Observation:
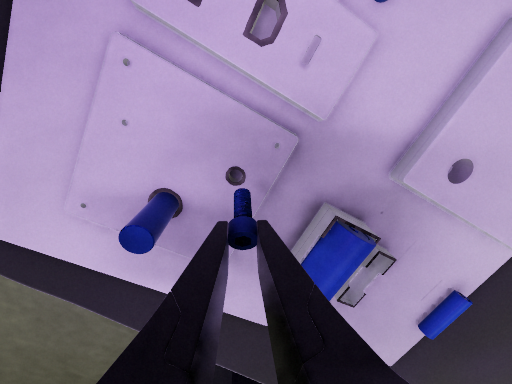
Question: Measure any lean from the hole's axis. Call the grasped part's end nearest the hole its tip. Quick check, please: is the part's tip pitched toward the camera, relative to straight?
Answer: Yes
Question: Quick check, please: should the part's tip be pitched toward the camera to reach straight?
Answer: No
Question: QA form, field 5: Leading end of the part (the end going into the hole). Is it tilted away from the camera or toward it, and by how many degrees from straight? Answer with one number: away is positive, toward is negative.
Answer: -21°
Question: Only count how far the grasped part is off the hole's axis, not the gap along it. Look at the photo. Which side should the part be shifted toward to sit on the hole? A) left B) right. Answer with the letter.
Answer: A
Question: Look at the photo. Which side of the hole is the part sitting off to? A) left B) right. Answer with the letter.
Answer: B
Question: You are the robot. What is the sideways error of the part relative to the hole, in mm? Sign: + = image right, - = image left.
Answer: +3.9 mm
